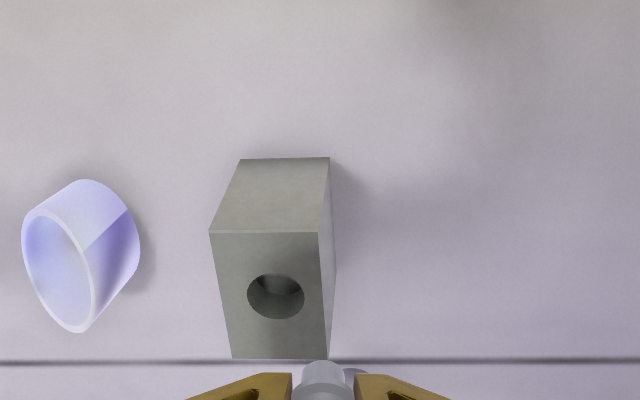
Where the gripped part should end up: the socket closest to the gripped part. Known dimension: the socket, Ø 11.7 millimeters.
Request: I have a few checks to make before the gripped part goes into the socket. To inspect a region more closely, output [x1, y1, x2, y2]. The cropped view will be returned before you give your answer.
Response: [210, 150, 460, 400]
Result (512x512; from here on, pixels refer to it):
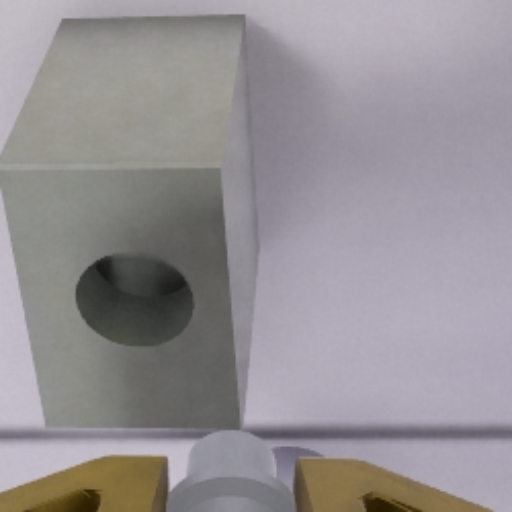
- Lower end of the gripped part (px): (231, 464)
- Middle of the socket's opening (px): (134, 301)
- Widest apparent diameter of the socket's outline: 119 px
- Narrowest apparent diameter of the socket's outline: 92 px
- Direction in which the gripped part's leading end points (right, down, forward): [0.01, -0.44, 0.90]
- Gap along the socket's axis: 0.0201 m
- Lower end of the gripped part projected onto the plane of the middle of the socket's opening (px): (246, 308)
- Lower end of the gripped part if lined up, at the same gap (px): (99, 454)

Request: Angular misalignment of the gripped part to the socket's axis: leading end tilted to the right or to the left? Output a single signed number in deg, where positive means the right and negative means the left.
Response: -3

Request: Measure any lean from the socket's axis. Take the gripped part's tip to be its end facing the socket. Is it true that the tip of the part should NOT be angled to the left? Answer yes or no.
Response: yes
